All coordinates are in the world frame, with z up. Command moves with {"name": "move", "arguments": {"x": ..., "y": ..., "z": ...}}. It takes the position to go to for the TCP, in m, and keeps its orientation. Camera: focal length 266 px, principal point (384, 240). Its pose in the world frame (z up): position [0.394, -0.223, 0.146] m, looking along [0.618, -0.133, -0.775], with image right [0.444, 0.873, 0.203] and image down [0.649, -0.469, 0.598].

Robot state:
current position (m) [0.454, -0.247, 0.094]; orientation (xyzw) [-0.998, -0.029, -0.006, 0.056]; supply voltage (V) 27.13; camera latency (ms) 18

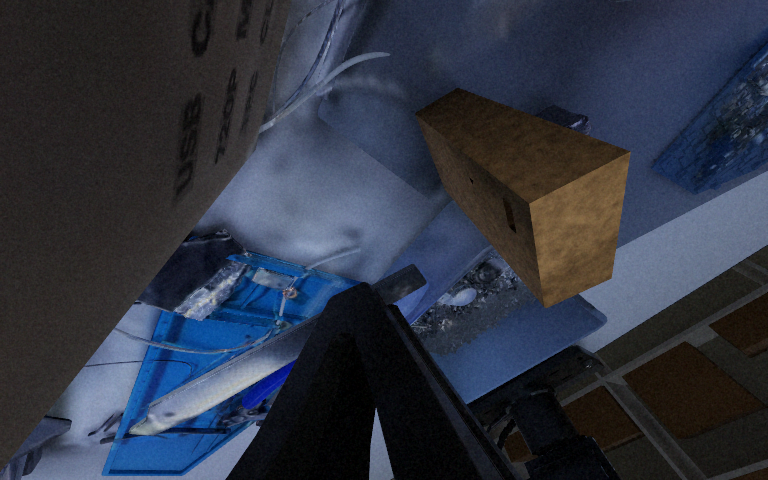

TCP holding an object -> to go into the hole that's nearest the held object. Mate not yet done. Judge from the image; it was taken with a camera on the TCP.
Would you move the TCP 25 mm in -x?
{"name": "move", "arguments": {"x": 0.429, "y": -0.247, "z": 0.094}}
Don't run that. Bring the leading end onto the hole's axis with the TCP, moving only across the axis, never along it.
{"name": "move", "arguments": {"x": 0.455, "y": -0.247, "z": 0.089}}
